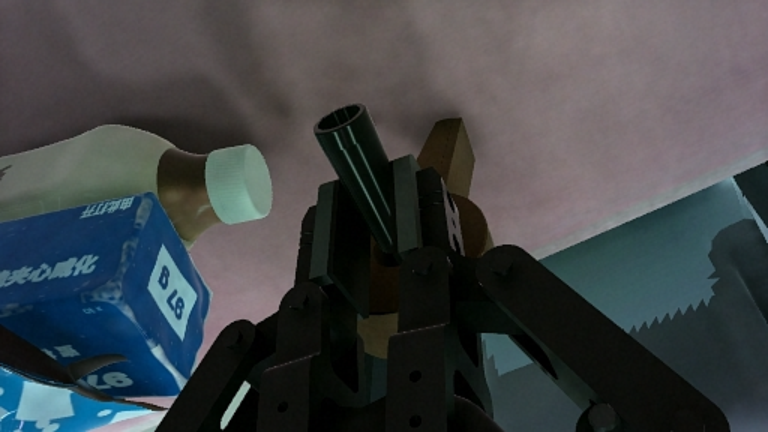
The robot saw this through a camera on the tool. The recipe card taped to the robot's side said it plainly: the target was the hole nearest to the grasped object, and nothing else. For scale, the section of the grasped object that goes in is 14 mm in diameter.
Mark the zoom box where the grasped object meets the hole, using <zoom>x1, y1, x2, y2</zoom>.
<zoom>250, 50, 540, 340</zoom>
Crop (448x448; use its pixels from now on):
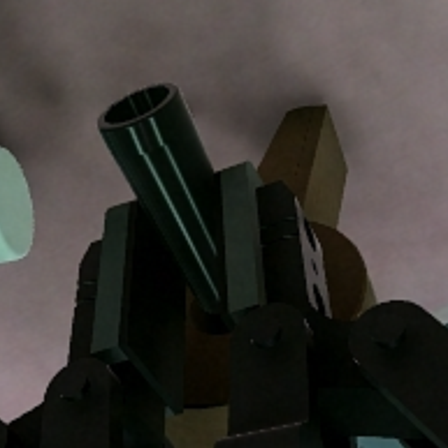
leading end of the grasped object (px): (229, 293)
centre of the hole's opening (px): (231, 302)
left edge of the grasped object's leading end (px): (200, 307)
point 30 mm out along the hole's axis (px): (181, 193)
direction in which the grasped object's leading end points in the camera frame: [0.39, 0.79, 0.48]
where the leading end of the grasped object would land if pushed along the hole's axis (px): (249, 338)
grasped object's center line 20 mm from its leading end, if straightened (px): (194, 215)

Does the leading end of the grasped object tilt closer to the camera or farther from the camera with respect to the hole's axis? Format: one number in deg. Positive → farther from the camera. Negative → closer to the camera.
-6

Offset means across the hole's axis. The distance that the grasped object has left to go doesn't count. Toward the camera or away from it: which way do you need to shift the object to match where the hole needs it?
Away

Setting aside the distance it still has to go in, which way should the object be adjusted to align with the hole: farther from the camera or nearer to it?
Farther
